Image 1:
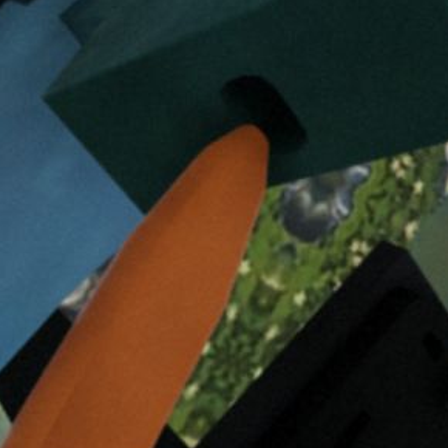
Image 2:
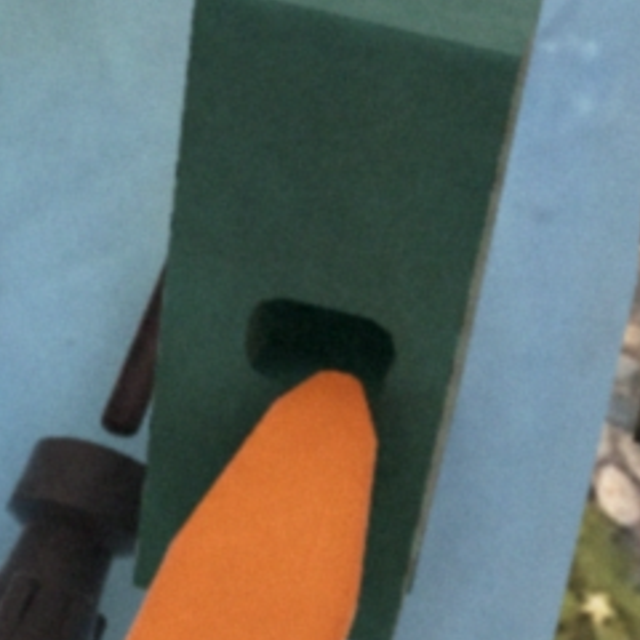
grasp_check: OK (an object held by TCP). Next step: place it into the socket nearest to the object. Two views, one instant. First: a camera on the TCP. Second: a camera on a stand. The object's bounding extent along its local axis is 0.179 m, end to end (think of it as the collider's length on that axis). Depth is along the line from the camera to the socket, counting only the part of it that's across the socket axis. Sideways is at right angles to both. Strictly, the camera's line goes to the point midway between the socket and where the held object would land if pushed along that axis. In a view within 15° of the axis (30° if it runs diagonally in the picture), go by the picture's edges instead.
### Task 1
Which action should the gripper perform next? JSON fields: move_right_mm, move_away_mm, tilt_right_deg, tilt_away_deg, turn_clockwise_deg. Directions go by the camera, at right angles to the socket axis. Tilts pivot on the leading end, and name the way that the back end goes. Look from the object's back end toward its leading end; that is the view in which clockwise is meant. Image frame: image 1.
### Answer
{"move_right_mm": 0.2, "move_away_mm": -4.9, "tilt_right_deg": 3, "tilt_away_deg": -5, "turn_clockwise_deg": 0}

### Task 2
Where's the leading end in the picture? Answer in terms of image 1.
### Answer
[252, 137]

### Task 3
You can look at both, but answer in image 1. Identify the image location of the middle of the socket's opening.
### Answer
[263, 116]

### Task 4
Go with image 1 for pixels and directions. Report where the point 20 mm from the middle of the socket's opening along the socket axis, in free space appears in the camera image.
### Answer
[221, 206]

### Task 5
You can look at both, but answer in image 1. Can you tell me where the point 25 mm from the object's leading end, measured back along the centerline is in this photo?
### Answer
[184, 256]

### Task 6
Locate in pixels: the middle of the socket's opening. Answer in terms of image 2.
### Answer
[319, 350]

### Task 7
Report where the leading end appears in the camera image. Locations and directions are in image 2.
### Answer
[337, 391]

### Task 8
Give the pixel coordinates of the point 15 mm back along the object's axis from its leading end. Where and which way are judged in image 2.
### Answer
[301, 482]

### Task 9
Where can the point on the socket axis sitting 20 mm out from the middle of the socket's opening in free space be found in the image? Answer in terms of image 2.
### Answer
[267, 455]

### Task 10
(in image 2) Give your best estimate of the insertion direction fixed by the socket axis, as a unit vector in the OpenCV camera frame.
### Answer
[0.15, -0.41, 0.90]

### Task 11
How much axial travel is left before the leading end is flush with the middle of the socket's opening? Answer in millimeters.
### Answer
1 mm

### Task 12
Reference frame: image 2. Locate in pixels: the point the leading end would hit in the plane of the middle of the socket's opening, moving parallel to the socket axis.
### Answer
[339, 388]

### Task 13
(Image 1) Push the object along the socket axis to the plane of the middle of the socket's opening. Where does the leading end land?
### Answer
[253, 135]

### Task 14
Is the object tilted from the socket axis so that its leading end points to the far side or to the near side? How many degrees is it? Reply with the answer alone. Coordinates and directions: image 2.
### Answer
Near side, 5.4 deg
